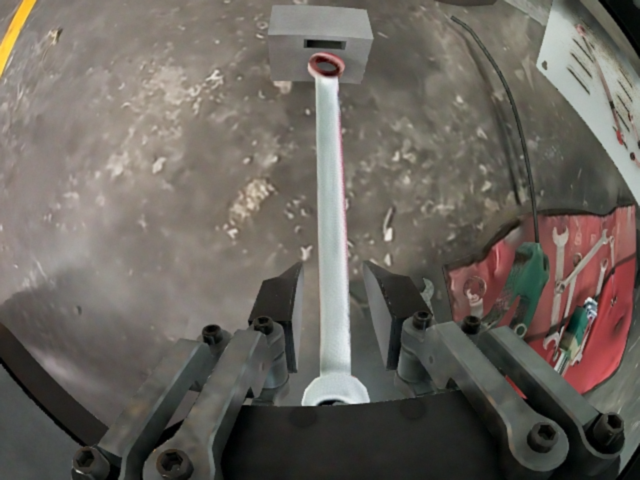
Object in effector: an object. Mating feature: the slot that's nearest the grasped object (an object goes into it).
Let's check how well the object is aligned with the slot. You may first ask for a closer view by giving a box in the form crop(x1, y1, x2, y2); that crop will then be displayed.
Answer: crop(240, 30, 390, 180)
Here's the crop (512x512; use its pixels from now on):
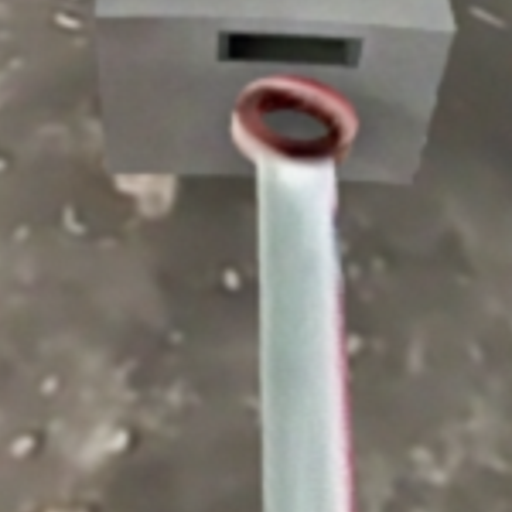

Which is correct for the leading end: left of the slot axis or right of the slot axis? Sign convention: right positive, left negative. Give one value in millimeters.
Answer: 0.0

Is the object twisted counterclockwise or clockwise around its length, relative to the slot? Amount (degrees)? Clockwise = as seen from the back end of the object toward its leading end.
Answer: Clockwise, 5°

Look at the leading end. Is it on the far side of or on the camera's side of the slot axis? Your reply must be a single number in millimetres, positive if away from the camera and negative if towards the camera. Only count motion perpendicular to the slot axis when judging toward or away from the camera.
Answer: +5.8

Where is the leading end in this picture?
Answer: (292, 87)

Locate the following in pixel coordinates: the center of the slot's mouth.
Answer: (289, 48)

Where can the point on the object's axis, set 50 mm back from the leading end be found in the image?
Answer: (301, 271)

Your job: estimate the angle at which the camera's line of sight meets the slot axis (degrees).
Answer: 38°

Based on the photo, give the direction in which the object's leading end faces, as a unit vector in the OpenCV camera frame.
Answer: [-0.02, -0.97, 0.25]

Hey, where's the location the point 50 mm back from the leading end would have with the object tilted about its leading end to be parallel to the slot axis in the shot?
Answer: (301, 269)

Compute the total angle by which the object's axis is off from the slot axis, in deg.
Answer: 0°
